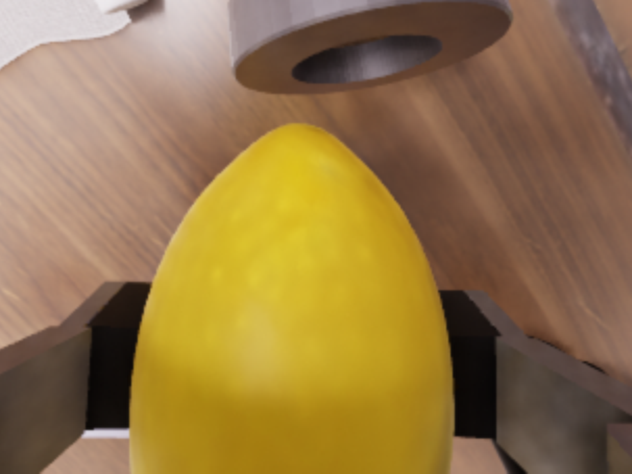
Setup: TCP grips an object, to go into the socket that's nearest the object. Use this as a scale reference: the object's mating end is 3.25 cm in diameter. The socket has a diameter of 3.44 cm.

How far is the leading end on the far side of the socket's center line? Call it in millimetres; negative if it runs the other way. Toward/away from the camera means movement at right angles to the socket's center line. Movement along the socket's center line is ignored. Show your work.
Leading end at [299, 123], socket at [364, 64]
Gap along the axis ≈ 11.7 mm
Pushed straight in, it lands at [292, 70]
Its miss has a component of 5.2 px toward the camera
Scale that way ≈ 1.17 px/mm
Offset = 5.2 / 1.17 = 4.4 mm
So: -4.4

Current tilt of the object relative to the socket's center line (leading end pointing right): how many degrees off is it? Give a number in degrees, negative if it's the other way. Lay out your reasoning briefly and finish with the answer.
Leading end at [299, 123]
50 mm back along its center line: [294, 368]
If it were straight, that would be at [338, 409]
The difference has a component of 46.7 px left
At about 5.22 px/mm, that's 46.7 / 5.22 = 8.9 mm
Its tail end leans asin(8.9 / 50) = 10° that way, so its leading end points right
So: 10

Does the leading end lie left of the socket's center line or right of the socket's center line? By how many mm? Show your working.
Leading end at [299, 123], socket at [364, 64]
Gap along the axis ≈ 11.7 mm
Pushed straight in, it lands at [292, 70]
Its miss has a component of 72.4 px left
Scale that way ≈ 4.41 px/mm
Offset = 72.4 / 4.41 = 16.4 mm
So: Left, 16.4 mm

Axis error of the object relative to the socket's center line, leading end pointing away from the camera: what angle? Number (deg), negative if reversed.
-11
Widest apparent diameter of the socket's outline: 154 px
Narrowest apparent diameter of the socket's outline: 40 px
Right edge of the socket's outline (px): [440, 51]
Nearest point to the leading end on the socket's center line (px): [374, 114]
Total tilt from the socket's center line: 15°
